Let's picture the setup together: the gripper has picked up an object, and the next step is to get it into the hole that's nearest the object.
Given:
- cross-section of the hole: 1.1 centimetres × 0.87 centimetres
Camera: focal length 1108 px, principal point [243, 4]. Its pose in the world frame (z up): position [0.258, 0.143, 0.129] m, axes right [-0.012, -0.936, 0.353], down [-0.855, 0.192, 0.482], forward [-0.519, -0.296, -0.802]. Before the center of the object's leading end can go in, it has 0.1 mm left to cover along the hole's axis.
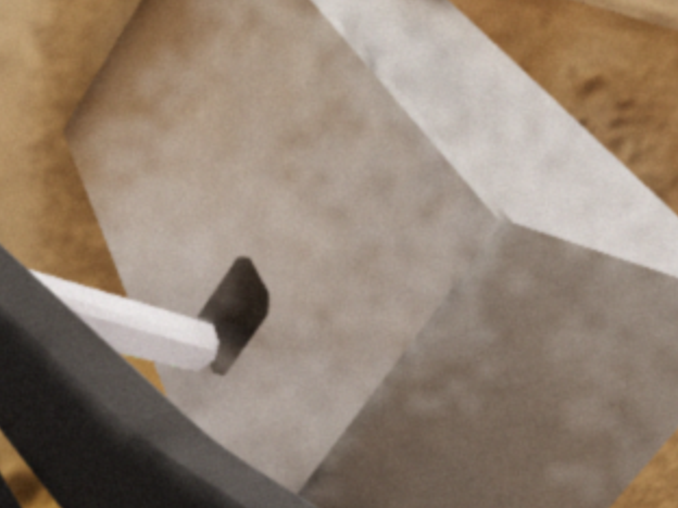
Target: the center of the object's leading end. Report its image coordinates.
[211, 349]
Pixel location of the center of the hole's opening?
[231, 315]
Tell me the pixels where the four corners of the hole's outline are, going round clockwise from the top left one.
[244, 247], [275, 304], [218, 384], [191, 324]
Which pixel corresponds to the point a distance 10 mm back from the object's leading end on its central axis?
[133, 329]
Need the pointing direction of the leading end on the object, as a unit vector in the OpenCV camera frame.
[0.77, 0.37, 0.52]
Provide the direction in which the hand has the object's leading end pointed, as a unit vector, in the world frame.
[-0.59, -0.80, 0.03]
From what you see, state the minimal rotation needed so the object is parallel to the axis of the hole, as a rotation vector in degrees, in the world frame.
[2, -1, 2]
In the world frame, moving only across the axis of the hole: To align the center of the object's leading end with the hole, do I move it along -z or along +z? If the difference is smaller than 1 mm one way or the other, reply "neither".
neither
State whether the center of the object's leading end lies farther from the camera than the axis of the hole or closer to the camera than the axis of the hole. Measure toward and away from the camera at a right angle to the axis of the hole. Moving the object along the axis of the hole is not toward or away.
farther
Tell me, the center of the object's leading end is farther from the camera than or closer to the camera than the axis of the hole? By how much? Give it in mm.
2.2 mm farther
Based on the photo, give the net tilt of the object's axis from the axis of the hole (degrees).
2.9
